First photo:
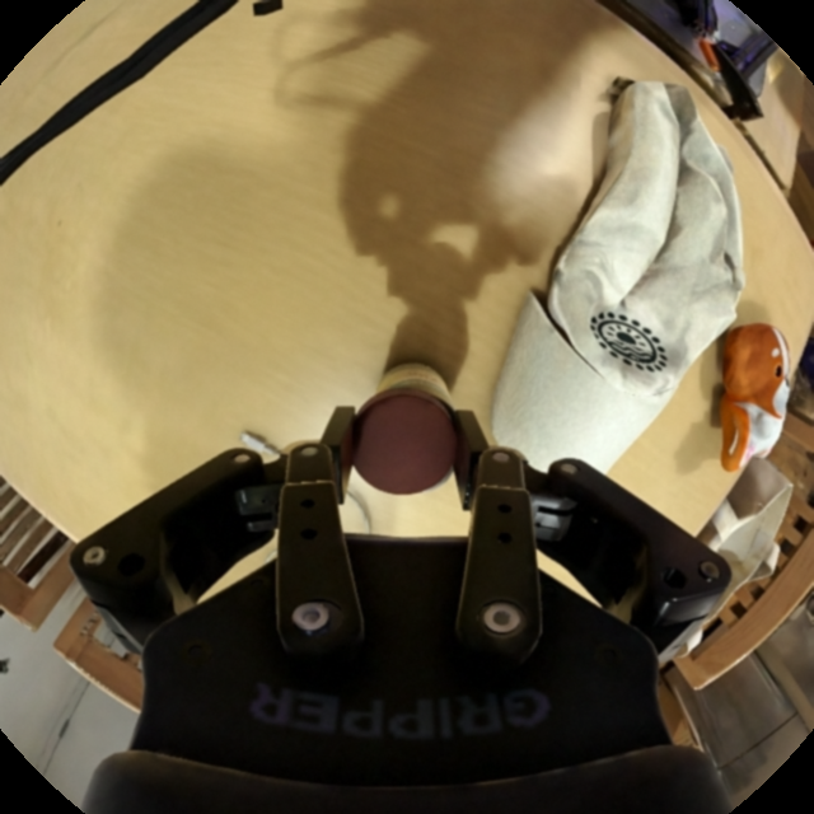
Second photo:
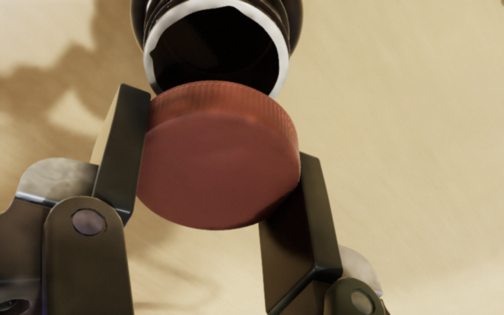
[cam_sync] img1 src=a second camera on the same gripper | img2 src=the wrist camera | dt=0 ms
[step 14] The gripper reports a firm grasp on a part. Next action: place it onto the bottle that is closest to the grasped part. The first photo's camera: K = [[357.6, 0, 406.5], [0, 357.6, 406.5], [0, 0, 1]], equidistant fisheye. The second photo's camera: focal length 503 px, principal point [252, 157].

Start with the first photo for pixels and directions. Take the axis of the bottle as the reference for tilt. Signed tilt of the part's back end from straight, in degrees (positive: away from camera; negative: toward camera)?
-2.8°
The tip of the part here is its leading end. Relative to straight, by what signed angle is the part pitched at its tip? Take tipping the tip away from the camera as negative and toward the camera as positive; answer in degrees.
-2.8°
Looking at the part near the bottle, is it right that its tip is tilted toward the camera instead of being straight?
No
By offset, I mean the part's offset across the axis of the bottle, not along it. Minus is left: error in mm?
-5.7 mm
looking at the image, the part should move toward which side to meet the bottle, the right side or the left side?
the right side
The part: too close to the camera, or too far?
Too close
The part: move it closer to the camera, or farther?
Farther
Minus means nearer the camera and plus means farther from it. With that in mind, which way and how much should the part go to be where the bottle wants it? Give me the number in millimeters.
+16.2 mm
